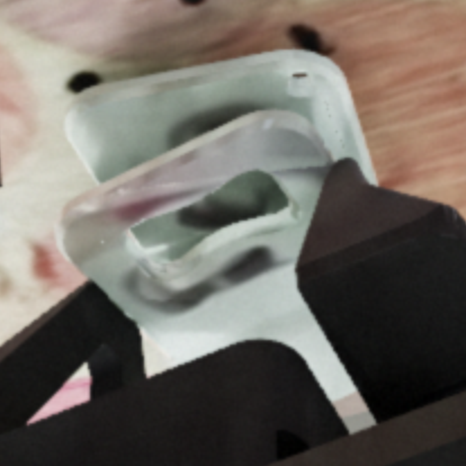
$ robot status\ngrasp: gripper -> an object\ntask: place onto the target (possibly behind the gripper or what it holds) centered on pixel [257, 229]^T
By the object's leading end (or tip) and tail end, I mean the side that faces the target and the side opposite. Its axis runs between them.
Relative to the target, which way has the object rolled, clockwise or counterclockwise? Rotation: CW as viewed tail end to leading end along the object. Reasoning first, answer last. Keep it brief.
Across its leading end, its midline runs from x=156, y=333 to x=381, y=229
Matched to the target, that would run from x=147, y=322 to x=387, y=241
So it's rolled about 9° counterclockwise
Answer: counterclockwise

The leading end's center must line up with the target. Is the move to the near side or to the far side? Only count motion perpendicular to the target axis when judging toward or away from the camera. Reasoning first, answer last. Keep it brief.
Leading end at x=267, y=281, target at x=257, y=229
Gap along the axis ≈ 8.4 mm
Pushed straight on, it lands at x=266, y=246
Its miss has a component of 17.3 px to the far side
Scale that way ≈ 2.89 px/mm
Offset = 17.3 / 2.89 = 6.0 mm
Answer: near side

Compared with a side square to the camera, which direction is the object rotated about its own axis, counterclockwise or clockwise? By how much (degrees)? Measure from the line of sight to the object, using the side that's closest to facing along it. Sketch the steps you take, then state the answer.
Across its leading end, its midline runs from x=156, y=333 to x=381, y=229
Square to the camera, that would run from x=142, y=313 to x=389, y=251
So it's rolled about 17° counterclockwise
Answer: 17° counterclockwise

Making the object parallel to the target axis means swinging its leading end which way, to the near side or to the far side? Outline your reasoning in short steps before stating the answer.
Leading end at x=267, y=281
10 mm back along its center line: x=277, y=321
If it were straight, that would be at x=269, y=326
The difference has a component of 3.5 px to the near side
At about 2.66 px/mm, that's 3.5 / 2.66 = 1.3 mm
Its tail end leans asin(1.3 / 10) = 7° that way, so its leading end points to the far side
Answer: near side

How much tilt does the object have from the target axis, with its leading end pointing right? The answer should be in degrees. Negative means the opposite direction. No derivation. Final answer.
-9

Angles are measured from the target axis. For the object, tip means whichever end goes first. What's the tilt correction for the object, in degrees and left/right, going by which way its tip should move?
9° right
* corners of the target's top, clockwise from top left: x=41, y=116, x=334, y=59, x=418, y=312, x=202, y=349
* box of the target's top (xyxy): [41, 59, 418, 349]
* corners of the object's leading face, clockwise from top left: x=30, y=212, x=291, y=87, x=448, y=334, x=250, y=423
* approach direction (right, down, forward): [-0.09, -0.84, 0.54]
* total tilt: 12°
